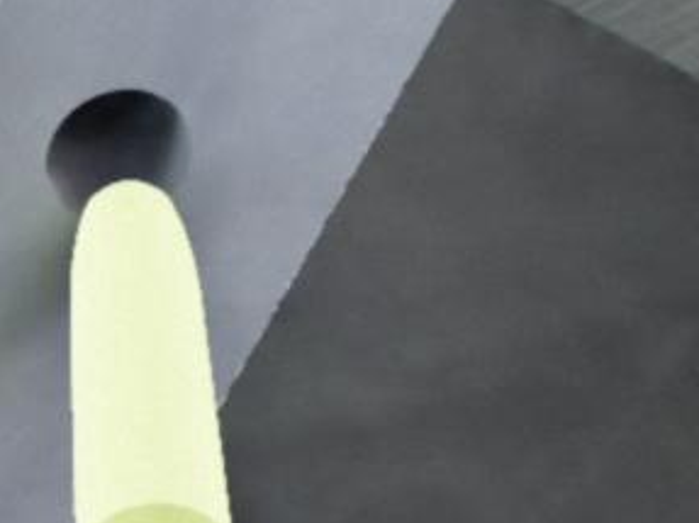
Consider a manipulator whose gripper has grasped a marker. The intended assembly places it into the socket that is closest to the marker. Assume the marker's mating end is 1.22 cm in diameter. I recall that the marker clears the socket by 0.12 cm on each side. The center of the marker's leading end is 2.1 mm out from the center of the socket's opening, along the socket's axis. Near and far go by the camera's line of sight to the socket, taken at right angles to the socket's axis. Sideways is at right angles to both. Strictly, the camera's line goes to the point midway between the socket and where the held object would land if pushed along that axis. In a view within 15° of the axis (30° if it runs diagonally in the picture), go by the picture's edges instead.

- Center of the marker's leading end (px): (129, 215)
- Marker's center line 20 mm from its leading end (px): (138, 333)
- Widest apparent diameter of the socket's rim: 150 px
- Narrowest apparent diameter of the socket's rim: 126 px
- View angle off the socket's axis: 33°
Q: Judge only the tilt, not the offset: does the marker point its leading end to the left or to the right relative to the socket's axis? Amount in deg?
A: 12° right
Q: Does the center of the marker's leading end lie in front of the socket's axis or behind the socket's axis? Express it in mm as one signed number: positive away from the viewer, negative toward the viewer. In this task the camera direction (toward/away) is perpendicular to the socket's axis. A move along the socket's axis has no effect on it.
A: 5.2
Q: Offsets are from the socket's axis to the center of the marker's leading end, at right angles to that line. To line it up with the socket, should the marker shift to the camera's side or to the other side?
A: the camera's side
